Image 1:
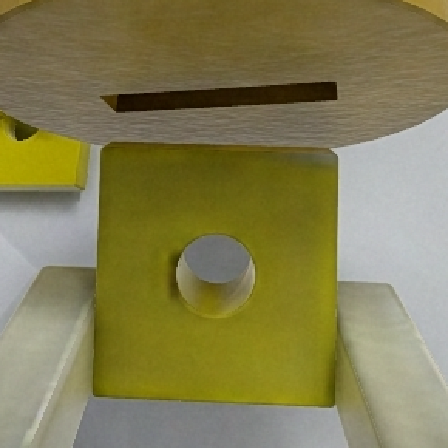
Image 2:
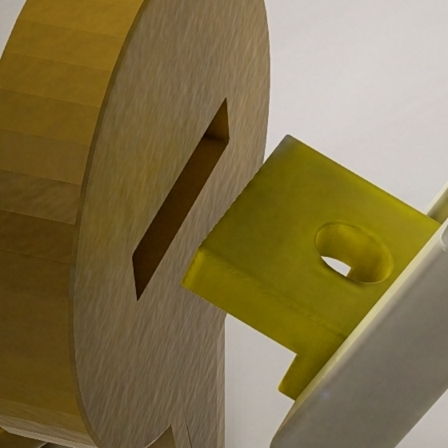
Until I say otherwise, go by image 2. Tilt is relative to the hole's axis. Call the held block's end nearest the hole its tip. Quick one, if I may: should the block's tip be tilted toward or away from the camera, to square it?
Away
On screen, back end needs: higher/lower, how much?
Higher, 19°
